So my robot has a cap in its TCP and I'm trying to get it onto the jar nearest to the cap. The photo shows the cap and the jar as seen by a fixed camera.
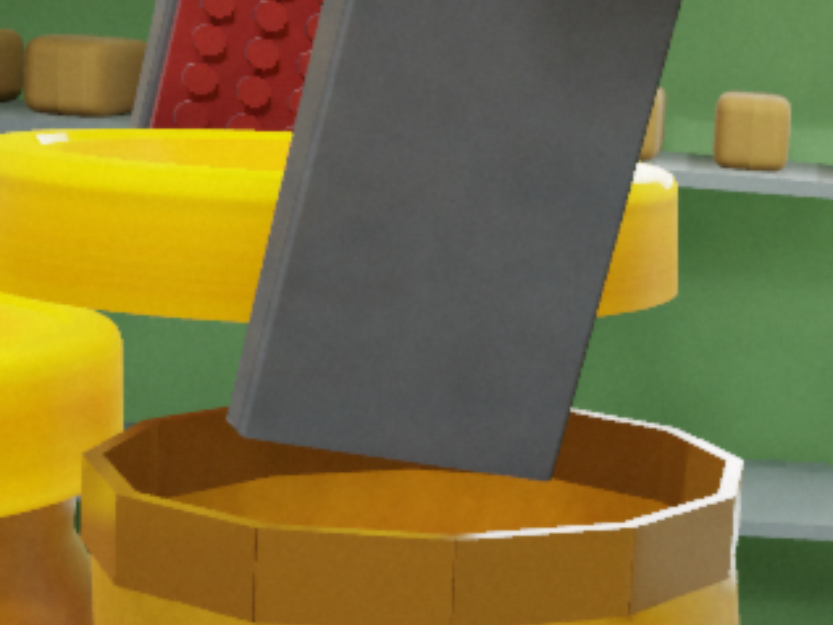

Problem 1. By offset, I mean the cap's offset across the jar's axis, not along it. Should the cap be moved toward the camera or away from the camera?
toward the camera

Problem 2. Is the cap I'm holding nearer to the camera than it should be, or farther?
It's farther than it should be.

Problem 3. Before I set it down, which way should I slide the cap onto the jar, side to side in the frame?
Right

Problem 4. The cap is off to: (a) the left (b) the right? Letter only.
a

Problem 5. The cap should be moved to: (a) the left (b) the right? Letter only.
b
